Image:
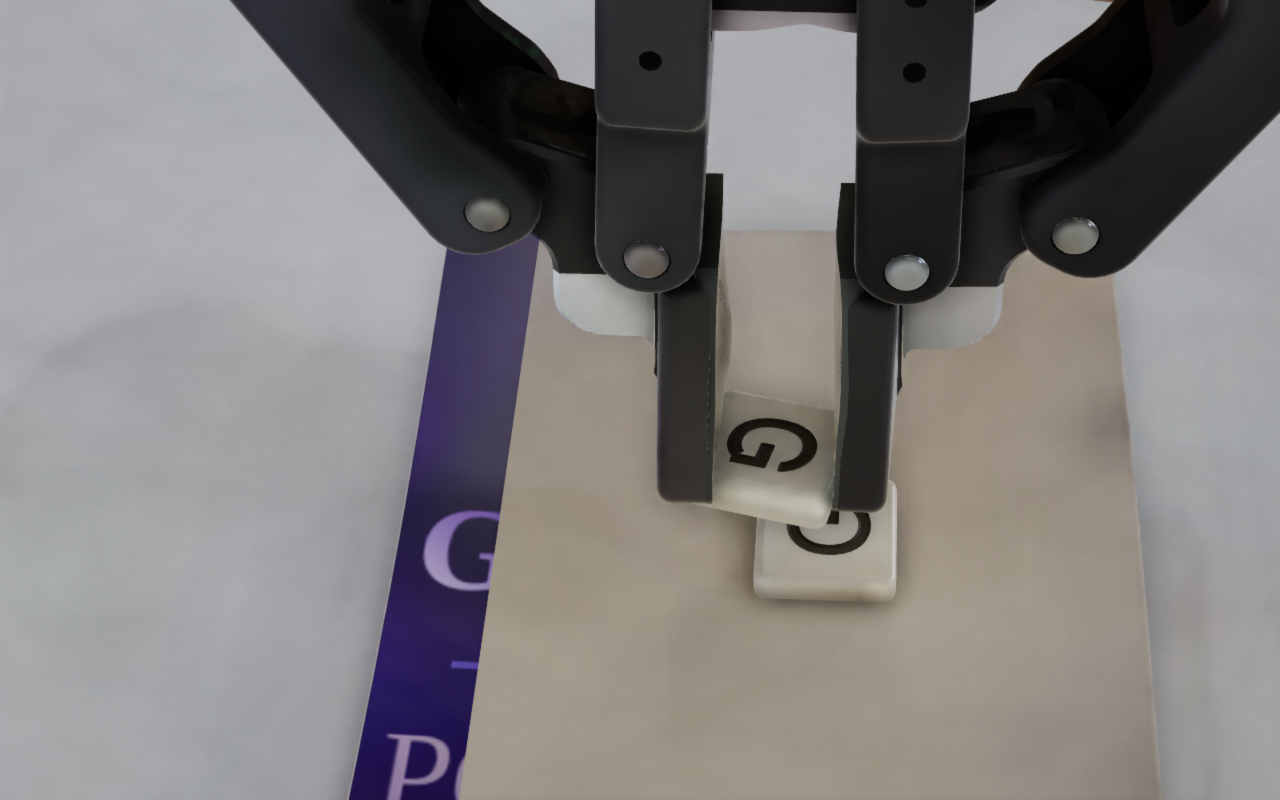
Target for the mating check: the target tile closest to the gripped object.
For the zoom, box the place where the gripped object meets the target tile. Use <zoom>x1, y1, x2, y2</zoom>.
<zoom>580, 320, 1060, 800</zoom>
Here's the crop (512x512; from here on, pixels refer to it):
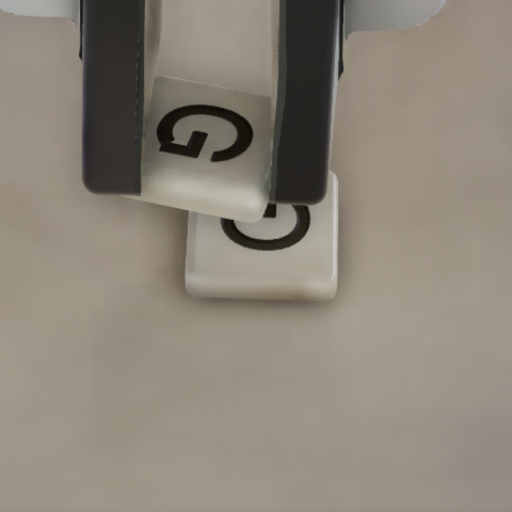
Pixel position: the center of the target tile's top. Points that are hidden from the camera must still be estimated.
(262, 221)
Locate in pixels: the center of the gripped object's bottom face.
(204, 161)
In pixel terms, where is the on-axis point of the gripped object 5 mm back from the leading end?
(205, 130)
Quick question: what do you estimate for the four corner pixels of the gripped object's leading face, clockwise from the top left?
(152, 100), (298, 129), (259, 226), (106, 194)
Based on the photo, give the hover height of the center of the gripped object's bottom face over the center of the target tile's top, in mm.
14.7 mm
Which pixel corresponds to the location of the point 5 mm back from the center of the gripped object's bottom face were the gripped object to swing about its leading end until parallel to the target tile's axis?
(204, 135)
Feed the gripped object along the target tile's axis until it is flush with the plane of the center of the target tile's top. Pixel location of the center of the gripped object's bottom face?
(204, 235)
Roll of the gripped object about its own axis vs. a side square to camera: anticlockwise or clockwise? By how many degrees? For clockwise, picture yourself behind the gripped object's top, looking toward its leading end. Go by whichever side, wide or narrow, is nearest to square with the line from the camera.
clockwise, 15°
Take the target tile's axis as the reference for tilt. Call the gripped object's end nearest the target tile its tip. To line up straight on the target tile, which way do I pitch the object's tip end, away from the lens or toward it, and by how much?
Away from the lens, 10°
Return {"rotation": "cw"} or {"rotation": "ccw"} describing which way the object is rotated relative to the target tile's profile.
{"rotation": "cw"}
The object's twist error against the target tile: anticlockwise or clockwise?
The twist error is clockwise.
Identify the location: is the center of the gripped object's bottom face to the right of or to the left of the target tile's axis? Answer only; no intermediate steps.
left
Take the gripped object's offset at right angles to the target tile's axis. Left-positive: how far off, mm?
7.5 mm
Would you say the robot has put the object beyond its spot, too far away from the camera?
No
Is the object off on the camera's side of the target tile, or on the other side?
the camera's side
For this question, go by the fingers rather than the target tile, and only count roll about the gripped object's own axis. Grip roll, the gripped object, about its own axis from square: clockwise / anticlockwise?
clockwise
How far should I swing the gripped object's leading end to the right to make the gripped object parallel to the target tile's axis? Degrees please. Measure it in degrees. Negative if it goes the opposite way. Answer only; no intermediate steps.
1
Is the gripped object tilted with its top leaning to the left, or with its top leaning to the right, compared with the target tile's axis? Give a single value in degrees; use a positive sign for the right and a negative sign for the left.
1
